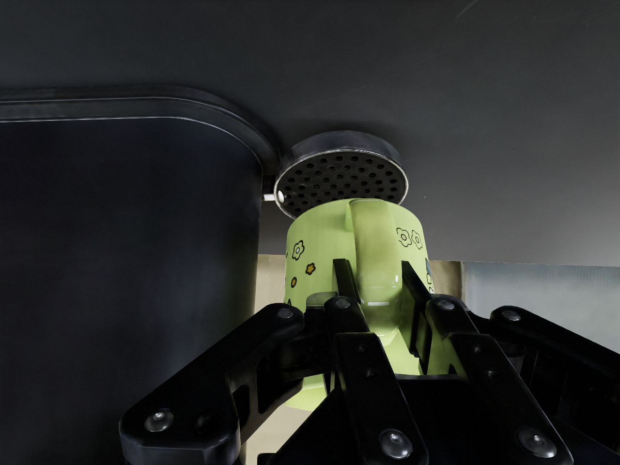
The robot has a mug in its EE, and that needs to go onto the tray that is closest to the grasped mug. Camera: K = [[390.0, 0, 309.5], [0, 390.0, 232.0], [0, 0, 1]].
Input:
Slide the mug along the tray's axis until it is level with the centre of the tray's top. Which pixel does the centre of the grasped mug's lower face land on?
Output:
(350, 193)
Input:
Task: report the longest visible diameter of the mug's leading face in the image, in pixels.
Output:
135 px
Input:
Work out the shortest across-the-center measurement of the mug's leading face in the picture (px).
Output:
71 px
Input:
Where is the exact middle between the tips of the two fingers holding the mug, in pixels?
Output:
(368, 280)
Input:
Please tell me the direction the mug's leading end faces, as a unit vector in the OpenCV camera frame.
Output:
[0.01, -0.84, 0.54]
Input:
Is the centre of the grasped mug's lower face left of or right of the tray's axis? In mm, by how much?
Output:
right, 10 mm
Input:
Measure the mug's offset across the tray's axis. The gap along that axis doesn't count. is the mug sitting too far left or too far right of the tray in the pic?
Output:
too far right
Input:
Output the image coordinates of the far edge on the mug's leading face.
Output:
(354, 268)
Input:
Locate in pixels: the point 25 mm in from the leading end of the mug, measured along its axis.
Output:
(355, 273)
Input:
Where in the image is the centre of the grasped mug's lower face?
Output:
(353, 237)
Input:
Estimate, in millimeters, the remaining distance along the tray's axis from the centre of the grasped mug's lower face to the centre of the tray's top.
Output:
33 mm
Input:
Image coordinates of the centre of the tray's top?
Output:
(334, 194)
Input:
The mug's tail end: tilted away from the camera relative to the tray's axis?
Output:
no
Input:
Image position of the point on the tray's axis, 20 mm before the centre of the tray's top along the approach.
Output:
(336, 220)
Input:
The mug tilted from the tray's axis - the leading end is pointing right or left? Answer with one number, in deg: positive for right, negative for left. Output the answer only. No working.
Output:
0.7
